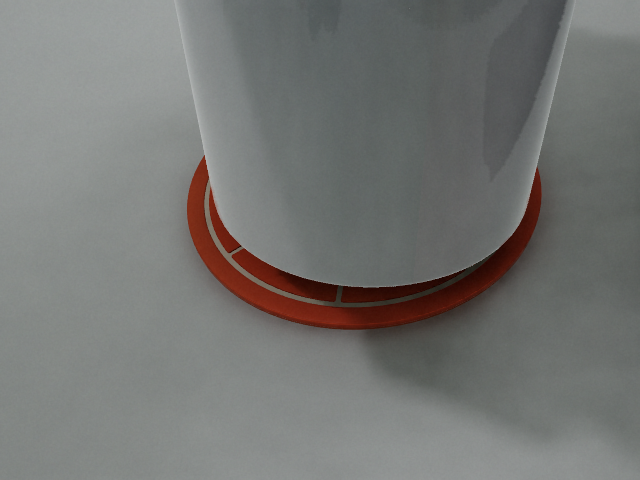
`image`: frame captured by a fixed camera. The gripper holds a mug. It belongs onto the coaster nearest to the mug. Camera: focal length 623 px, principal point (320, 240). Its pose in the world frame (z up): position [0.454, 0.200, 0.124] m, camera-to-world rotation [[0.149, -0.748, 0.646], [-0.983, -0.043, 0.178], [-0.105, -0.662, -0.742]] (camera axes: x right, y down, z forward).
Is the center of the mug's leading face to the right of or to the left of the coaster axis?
Right
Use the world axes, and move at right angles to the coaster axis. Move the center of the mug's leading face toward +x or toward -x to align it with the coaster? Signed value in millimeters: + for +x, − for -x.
+13
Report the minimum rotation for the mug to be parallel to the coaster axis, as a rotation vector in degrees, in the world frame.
[-3, -9, 0]
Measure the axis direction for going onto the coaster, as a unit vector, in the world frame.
[0.00, 0.00, -1.00]
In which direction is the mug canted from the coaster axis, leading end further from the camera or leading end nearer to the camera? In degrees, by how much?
8° nearer
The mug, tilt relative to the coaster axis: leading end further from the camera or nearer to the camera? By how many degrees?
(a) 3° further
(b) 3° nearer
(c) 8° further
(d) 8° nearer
d
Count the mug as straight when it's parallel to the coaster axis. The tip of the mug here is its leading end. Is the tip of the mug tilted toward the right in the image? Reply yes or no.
no
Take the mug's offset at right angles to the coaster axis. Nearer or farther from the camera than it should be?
nearer
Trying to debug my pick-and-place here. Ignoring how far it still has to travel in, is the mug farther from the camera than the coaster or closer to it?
Closer
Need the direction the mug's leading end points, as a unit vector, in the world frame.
[-0.15, 0.04, -0.99]
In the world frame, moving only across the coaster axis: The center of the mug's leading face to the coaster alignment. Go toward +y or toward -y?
+y
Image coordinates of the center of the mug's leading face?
(368, 185)
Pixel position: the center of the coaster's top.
(358, 177)
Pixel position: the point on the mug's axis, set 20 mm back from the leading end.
(369, 115)
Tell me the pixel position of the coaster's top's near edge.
(368, 324)
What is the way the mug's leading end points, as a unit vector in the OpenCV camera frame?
[0.04, 0.76, 0.64]
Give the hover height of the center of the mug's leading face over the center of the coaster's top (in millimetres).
10
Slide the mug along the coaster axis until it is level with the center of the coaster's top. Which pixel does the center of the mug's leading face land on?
(369, 212)
